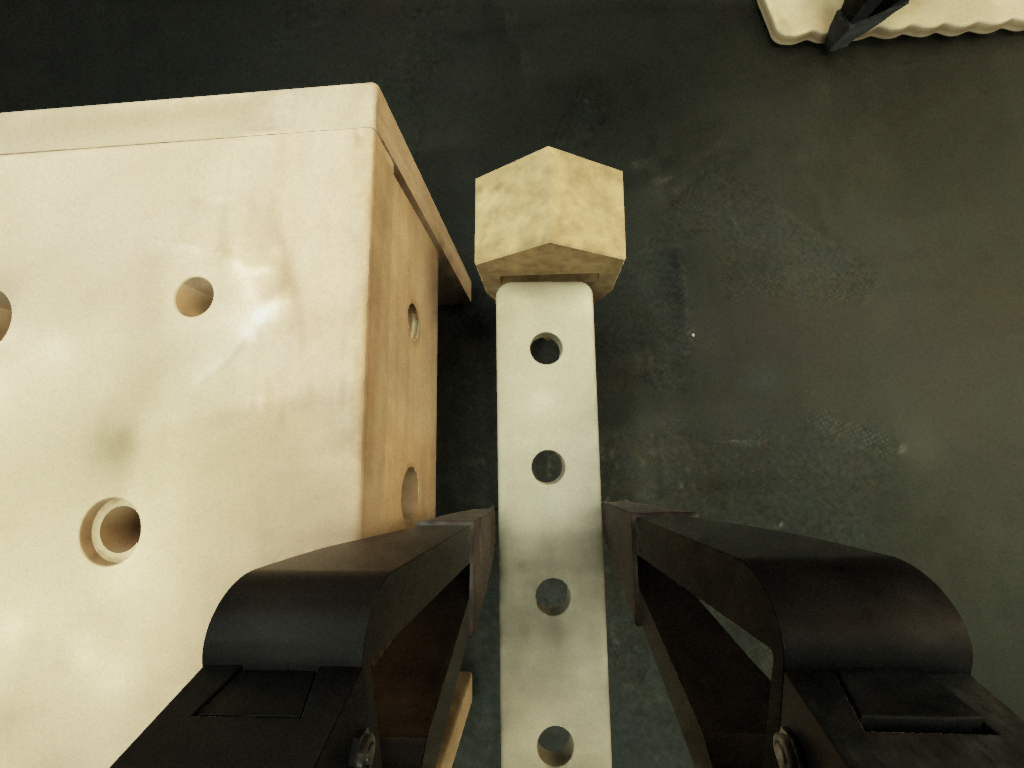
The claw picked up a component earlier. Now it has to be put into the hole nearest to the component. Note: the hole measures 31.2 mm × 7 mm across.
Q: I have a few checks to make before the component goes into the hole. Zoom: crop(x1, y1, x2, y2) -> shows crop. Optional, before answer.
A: crop(310, 160, 810, 660)
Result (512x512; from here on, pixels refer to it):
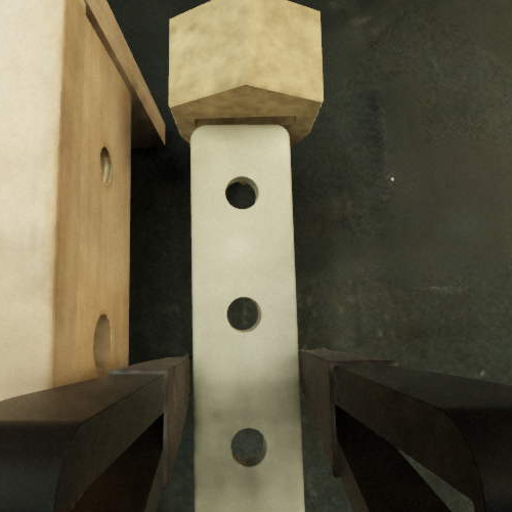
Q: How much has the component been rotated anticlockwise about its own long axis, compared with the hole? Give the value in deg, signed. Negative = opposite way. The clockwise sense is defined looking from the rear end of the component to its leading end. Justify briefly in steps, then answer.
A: Across its leading end, its midline runs from (195,126) to (283,126)
Matched to the hole, that would run from (195,128) to (284,124)
So it's rolled about 6° clockwise
Answer: -6
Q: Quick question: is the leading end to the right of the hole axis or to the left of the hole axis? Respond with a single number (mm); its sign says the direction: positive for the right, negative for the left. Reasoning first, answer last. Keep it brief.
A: Leading end at (239,126), hole at (244,121)
Gap along the axis ≈ 1.4 mm
Pushed straight in, it lands at (239,122)
Its miss has a component of 5.1 px to the left
Scale that way ≈ 3.23 px/mm
Offset = 5.1 / 3.23 = 1.6 mm
Answer: -1.6
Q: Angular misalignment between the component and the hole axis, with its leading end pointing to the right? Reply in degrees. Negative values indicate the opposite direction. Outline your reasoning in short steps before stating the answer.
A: Leading end at (239,126)
50 mm back along its center line: (243,288)
If it were straight, that would be at (241,288)
The difference has a component of 2.5 px to the right
At about 3.4 px/mm, that's 2.5 / 3.4 = 0.7 mm
Its rear end leans asin(0.7 / 50) = 1° that way, so its leading end points to the left
Answer: -1
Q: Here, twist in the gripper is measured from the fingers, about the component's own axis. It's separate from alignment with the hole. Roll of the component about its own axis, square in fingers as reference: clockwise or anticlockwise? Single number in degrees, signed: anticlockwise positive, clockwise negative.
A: -6
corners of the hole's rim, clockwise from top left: (193,118), (297,115), (294,124), (196,127)
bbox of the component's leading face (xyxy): [195, 122, 285, 130]
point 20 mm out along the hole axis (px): (245,184)
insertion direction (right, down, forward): [0.00, -0.99, 0.14]
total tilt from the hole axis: 1°
